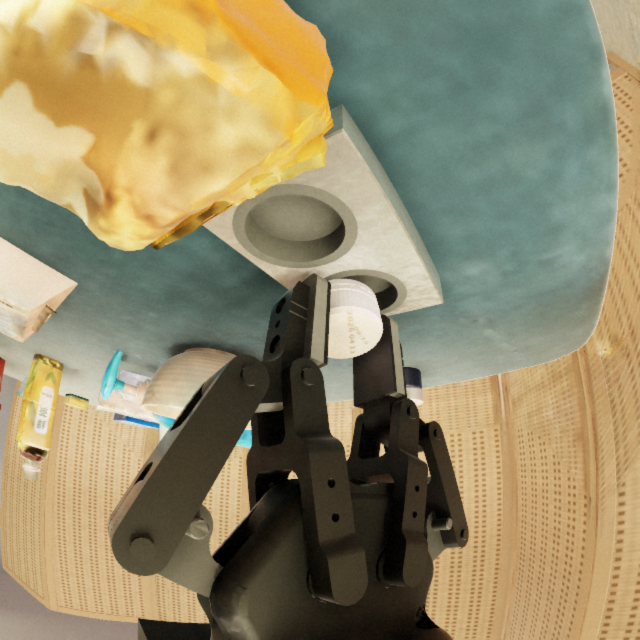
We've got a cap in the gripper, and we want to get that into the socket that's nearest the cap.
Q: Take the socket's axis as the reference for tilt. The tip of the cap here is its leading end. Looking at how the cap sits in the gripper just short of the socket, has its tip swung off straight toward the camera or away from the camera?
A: Its tip has swung 16° away from the camera.
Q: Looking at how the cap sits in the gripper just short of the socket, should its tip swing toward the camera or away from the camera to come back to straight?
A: Its tip should swing 16° toward the camera.
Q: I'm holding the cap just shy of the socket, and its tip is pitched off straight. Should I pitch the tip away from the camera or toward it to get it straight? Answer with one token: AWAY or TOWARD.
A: TOWARD
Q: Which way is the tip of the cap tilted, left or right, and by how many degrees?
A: Left, 6 degrees
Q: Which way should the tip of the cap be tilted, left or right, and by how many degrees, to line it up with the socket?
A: Right, 6 degrees
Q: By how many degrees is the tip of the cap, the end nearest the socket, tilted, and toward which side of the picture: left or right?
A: 6° to the left
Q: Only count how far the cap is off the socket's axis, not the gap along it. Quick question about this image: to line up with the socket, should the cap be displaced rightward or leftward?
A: It should be displaced rightward.
